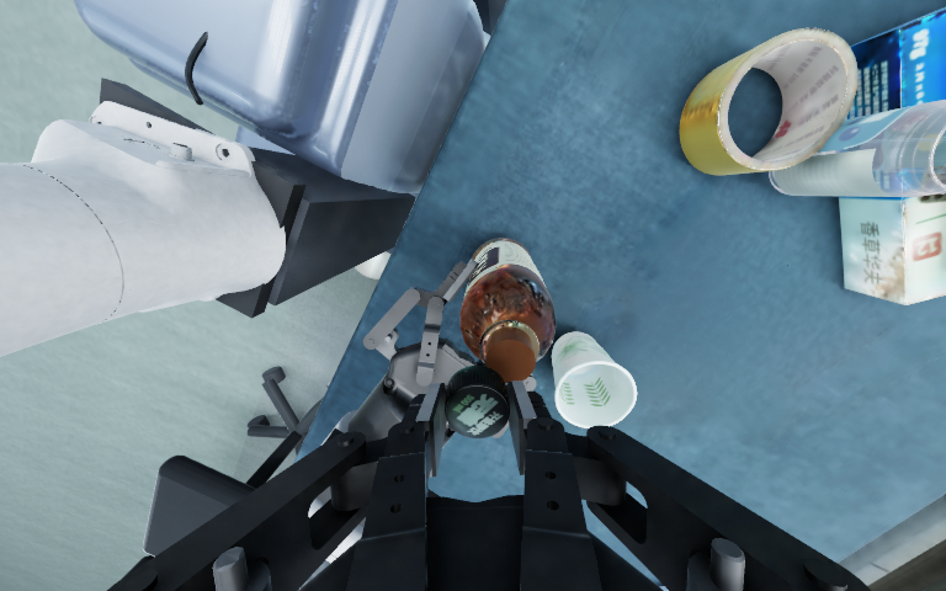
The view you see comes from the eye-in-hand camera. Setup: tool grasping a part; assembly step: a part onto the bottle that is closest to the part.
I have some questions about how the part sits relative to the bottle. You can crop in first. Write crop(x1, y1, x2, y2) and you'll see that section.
crop(390, 280, 560, 450)
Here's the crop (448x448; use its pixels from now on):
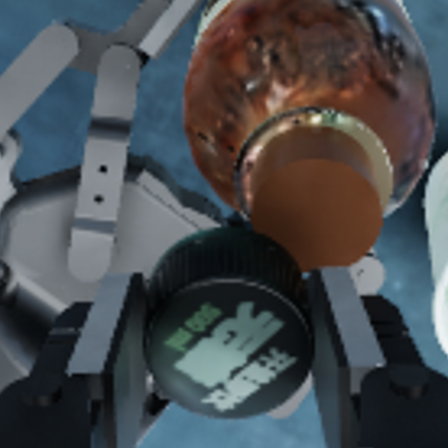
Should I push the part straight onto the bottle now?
Not yet. Swing the part's rear end 5.0° left, pivoting on its leading end. Shift the part 16.0 mm right and 15.2 mm toward the camera. Then guide it straight on.
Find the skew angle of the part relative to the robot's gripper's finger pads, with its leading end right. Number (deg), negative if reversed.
+0.1
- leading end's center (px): (227, 296)
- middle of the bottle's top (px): (315, 218)
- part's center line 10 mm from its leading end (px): (227, 329)
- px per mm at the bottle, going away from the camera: 4.6
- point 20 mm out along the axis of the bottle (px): (317, 279)
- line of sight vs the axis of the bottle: 30.5°
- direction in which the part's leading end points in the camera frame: [0.01, -0.29, 0.96]
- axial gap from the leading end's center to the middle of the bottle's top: 5.9 mm
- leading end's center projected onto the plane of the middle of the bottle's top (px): (229, 278)
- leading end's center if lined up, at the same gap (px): (316, 234)
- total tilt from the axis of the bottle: 5.3°
